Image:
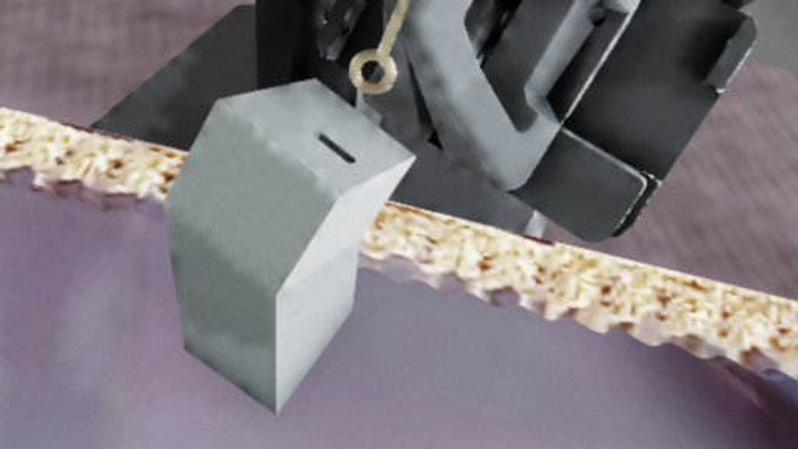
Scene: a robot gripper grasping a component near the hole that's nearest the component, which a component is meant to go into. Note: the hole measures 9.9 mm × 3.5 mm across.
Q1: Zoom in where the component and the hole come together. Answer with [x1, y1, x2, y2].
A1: [200, 0, 500, 300]
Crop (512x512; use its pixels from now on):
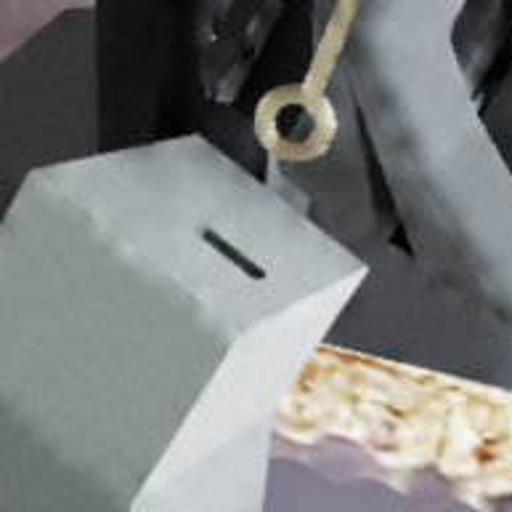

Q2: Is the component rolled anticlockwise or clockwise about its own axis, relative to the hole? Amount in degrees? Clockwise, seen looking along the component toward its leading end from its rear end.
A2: 23.2° anticlockwise

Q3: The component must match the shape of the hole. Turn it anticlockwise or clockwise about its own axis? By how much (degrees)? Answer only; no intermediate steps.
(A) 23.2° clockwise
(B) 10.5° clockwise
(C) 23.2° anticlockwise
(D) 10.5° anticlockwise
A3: A

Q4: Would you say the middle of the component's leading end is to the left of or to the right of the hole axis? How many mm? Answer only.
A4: 1 mm left

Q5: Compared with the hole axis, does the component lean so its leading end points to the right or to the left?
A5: Right

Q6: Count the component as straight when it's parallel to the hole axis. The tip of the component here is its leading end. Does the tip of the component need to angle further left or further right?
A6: Further left

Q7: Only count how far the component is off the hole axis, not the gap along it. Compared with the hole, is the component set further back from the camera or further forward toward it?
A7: Further forward

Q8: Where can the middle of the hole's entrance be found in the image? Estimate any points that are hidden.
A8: (228, 251)

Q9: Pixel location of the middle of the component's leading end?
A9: (278, 157)

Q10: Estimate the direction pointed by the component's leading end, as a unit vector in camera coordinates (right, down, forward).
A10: [-0.42, 0.76, 0.50]

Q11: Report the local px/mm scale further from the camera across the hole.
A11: 3.5

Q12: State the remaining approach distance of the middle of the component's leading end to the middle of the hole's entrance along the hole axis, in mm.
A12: 14 mm

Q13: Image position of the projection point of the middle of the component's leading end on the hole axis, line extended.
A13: (291, 149)

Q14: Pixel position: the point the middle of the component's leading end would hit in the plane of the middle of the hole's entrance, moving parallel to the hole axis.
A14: (215, 261)

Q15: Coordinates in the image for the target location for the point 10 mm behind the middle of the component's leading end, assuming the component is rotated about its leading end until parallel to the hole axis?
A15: (327, 77)
